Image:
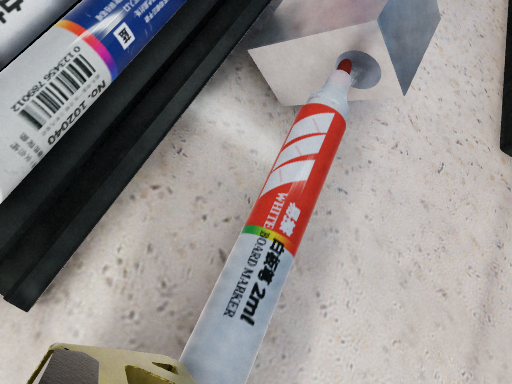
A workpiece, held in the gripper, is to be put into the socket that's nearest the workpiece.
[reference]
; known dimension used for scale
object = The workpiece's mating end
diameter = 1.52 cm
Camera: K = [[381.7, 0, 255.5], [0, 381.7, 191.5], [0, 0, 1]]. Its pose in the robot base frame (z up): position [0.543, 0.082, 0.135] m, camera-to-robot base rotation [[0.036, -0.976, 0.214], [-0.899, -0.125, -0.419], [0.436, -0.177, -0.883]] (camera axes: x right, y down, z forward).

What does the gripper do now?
Tilt the workpiece's back end 4.9° left, pivoting on its leading end. Shift the workpiece 4.5 mm right and 3.5 mm away from the camera. Then guide it straight in.
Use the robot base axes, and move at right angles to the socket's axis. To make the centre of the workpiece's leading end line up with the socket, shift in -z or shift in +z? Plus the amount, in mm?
1.7 mm -z
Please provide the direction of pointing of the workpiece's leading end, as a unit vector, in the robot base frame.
[0.91, -0.42, -0.03]
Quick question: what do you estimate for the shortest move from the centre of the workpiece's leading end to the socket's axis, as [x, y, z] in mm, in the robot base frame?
[-2.7, -4.8, -1.7]
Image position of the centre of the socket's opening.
(357, 70)
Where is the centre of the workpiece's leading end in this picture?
(348, 60)
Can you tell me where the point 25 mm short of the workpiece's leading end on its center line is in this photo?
(323, 117)
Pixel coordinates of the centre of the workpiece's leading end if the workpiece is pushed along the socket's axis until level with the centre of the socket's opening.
(349, 57)
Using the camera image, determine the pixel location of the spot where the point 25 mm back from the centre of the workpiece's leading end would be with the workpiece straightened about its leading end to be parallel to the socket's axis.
(316, 114)
